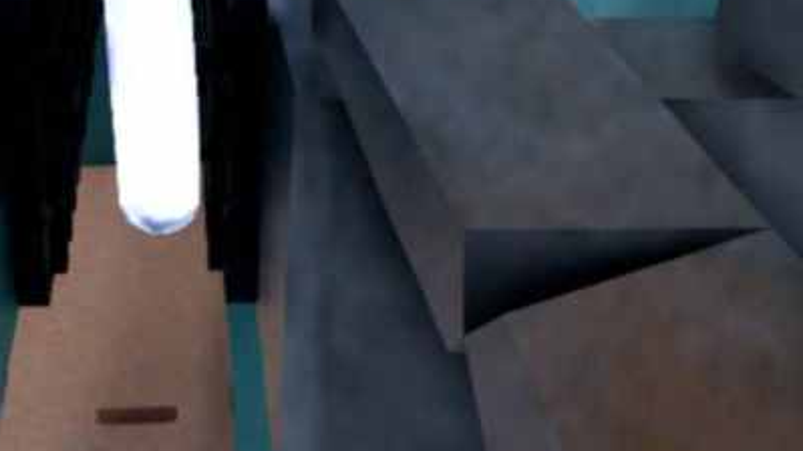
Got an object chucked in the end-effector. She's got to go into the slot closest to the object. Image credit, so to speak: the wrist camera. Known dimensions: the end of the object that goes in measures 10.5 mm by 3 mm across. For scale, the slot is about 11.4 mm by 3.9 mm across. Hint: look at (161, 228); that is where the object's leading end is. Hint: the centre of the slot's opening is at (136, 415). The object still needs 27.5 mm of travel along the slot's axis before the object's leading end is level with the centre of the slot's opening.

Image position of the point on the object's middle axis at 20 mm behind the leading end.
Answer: (154, 96)
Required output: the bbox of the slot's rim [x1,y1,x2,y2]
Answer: [96, 406, 177, 424]
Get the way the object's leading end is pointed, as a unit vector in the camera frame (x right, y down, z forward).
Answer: [0.04, 0.86, 0.52]
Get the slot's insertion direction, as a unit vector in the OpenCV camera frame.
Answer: [0.05, 0.93, 0.37]
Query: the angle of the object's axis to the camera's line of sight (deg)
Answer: 54
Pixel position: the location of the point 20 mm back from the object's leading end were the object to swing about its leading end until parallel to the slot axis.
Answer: (153, 85)
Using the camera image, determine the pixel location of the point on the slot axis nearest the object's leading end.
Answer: (125, 238)
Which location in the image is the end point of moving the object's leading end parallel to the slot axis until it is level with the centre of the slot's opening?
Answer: (170, 404)
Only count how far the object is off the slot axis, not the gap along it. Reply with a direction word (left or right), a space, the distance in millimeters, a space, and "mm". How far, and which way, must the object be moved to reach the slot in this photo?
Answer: left 4.7 mm
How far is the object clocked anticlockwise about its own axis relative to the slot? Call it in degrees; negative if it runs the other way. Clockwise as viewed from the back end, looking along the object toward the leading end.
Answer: 1
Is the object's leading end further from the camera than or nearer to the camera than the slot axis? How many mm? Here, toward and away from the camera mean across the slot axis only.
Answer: 2.2 mm further
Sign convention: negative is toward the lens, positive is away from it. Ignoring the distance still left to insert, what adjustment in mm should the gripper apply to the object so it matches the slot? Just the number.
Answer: -2.2
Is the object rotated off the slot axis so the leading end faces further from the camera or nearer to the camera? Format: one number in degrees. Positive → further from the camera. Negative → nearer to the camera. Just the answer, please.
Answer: 9
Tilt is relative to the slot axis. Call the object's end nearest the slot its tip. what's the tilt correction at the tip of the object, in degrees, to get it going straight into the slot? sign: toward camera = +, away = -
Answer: +9°
